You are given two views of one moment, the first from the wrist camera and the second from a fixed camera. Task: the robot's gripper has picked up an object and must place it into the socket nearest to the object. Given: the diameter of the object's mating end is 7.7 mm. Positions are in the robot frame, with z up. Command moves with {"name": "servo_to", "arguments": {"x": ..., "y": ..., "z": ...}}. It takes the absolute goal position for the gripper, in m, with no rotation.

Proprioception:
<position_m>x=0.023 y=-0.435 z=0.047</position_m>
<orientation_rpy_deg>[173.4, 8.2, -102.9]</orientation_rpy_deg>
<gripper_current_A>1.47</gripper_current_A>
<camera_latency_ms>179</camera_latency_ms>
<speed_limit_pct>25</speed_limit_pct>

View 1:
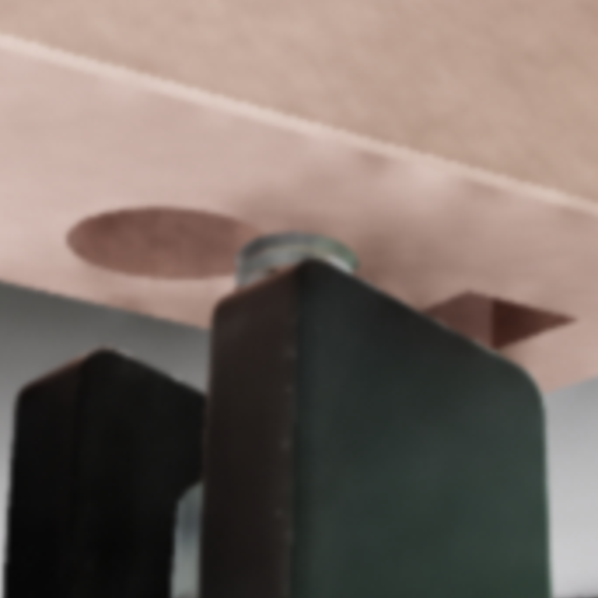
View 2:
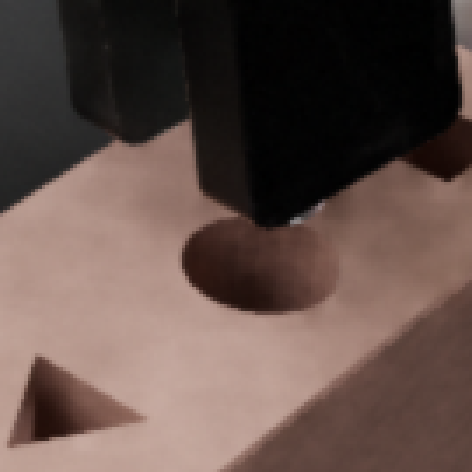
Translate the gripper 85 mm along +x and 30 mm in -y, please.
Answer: {"name": "servo_to", "arguments": {"x": 0.108, "y": -0.465, "z": 0.047}}
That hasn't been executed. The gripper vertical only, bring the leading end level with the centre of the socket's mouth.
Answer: {"name": "servo_to", "arguments": {"x": 0.023, "y": -0.435, "z": 0.046}}
